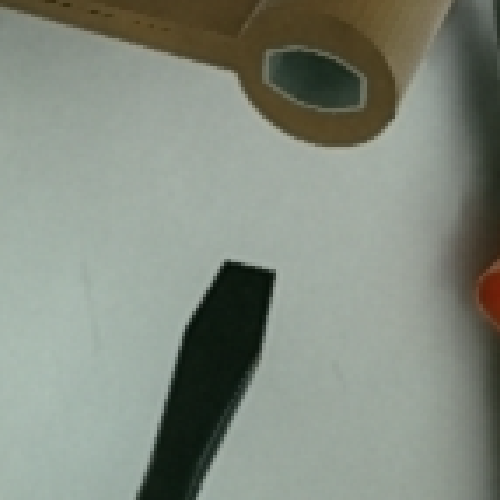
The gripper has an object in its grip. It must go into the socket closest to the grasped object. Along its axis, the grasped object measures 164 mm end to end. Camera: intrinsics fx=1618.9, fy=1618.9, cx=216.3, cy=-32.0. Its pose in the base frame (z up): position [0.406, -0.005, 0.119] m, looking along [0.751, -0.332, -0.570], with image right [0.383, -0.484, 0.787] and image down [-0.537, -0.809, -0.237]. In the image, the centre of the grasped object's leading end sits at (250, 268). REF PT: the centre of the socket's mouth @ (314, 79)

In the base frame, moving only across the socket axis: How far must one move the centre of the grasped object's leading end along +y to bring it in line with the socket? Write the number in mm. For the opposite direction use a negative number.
9
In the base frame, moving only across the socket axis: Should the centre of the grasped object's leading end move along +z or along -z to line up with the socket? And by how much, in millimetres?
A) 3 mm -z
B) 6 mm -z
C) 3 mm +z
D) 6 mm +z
D
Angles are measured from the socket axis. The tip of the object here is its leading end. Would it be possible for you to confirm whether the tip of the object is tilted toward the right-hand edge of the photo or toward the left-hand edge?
It is tilted toward the left-hand edge.
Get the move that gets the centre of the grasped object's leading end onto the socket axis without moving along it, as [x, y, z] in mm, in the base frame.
[0.0, 9.0, 6.1]
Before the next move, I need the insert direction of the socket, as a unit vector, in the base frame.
[1.00, 0.00, 0.00]
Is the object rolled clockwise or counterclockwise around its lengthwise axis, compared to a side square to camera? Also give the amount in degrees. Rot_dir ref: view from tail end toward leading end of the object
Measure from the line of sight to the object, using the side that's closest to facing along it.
Counterclockwise, 12.4 degrees
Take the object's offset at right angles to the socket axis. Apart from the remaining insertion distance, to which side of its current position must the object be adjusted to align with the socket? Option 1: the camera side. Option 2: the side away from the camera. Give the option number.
1
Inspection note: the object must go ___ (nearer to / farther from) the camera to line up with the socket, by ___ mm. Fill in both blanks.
Nearer to, 10 mm
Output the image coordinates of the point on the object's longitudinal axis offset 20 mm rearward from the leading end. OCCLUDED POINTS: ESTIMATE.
(183, 451)
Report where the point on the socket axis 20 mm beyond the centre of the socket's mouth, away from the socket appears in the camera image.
(232, 222)
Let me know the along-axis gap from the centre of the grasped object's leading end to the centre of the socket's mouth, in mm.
14 mm
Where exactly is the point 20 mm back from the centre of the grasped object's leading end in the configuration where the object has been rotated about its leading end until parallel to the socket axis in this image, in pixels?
(158, 437)
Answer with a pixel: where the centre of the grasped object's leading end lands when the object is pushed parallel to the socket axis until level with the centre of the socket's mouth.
(305, 165)
